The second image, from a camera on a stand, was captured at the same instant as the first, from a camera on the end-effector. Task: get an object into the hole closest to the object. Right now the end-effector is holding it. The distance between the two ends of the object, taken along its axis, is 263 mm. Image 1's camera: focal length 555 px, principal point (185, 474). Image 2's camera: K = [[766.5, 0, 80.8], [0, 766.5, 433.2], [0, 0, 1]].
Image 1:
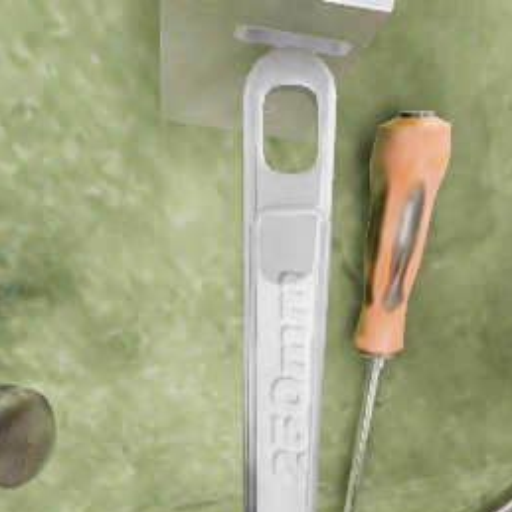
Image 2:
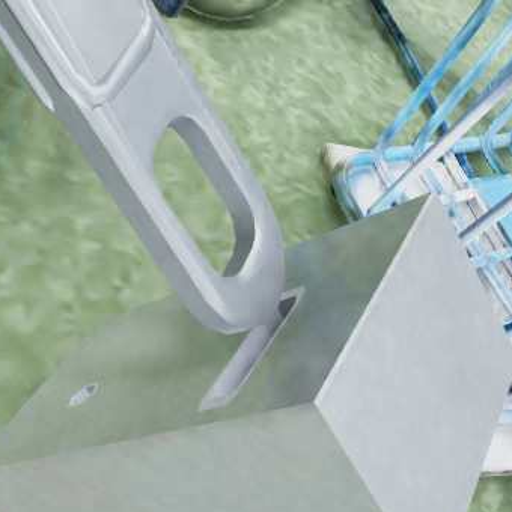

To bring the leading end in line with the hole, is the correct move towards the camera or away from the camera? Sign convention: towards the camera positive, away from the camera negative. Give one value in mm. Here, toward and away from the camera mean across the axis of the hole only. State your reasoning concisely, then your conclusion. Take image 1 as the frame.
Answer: Image 1: leading end at (289, 49), hole at (292, 41)
Image 2: leading end at (267, 310), hole at (254, 344)
Let g be the gap along the axis, d the offset away from image 1's camera, and s the offset to the right in image 1
s ≈ -0.4 mm
In image 1 it looks 1.7 mm out along the axis: 0.9 g + 0.44 d = 1.7
In image 2 it looks 4.2 mm across the axis (right is positive): -0.86 d - 0.5 s = 4.2
Solving: g = 4.2 mm, d = -4.7 mm
Answer: -4.7

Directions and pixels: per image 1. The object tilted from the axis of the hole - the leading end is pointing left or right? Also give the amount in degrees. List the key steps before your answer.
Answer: Leading end at (289, 49)
50 mm back along its center line: (284, 251)
If it were straight, that would be at (260, 253)
The difference has a component of 23.1 px right
At about 3.66 px/mm, that's 23.1 / 3.66 = 6.3 mm
Its back end leans asin(6.3 / 50) = 7° that way, so its leading end points left
Answer: left, 7°

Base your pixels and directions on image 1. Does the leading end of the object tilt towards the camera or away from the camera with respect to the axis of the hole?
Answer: away

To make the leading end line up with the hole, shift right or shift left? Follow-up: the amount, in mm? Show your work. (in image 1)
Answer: Leading end at (289, 49), hole at (292, 41)
Gap along the axis ≈ 4.2 mm
Pushed straight in, it lands at (292, 30)
Its miss has a component of 1.6 px left
Scale that way ≈ 3.85 px/mm
Offset = 1.6 / 3.85 = 0.4 mm
Answer: right, 0.4 mm
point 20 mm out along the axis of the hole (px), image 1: (280, 124)
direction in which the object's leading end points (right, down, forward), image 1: [0.00, -0.99, -0.14]
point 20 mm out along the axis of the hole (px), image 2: (184, 236)
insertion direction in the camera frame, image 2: [0.58, 0.75, 0.34]
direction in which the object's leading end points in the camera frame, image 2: [0.58, 0.67, 0.46]
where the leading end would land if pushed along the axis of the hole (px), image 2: (281, 333)
